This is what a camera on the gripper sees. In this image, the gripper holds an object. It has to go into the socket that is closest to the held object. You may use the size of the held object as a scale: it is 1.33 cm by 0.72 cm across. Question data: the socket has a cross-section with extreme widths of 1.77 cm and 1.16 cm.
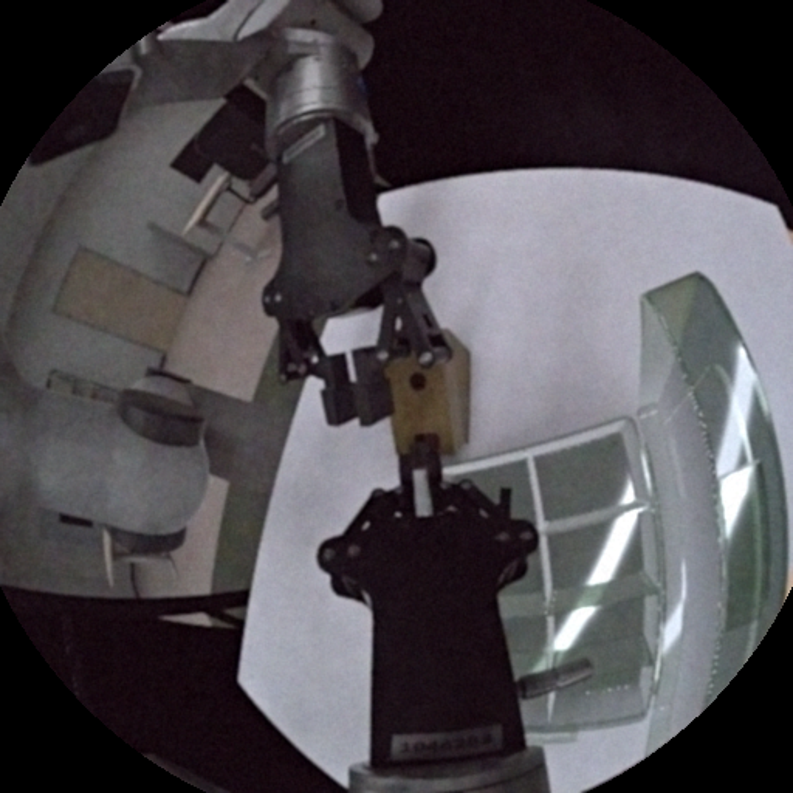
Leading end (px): [417, 447]
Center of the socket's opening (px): [427, 442]
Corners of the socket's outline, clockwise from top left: [413, 434], [438, 433], [441, 450], [416, 450]
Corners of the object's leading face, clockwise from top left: [406, 443], [427, 441], [428, 451], [407, 454]
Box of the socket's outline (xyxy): [413, 433, 441, 450]
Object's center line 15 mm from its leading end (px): [418, 459]
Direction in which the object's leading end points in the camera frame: [0.01, -0.29, 0.96]
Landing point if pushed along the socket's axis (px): [423, 442]
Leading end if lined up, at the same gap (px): [421, 447]
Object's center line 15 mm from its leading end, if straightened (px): [407, 456]

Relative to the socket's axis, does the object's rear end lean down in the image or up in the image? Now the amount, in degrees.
4.4 deg down

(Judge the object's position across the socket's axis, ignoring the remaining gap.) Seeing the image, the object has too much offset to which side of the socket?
The left

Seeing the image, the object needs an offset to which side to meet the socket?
The right

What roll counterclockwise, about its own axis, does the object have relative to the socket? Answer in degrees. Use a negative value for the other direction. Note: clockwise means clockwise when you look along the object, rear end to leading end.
-4.3

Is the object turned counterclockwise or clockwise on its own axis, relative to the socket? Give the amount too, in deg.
4.3 deg clockwise

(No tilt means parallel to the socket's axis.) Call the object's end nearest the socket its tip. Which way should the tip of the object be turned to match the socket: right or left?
Right

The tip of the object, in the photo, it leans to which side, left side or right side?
left

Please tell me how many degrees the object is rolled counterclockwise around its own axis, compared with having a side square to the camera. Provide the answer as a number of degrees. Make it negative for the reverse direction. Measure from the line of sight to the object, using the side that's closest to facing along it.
-0.4
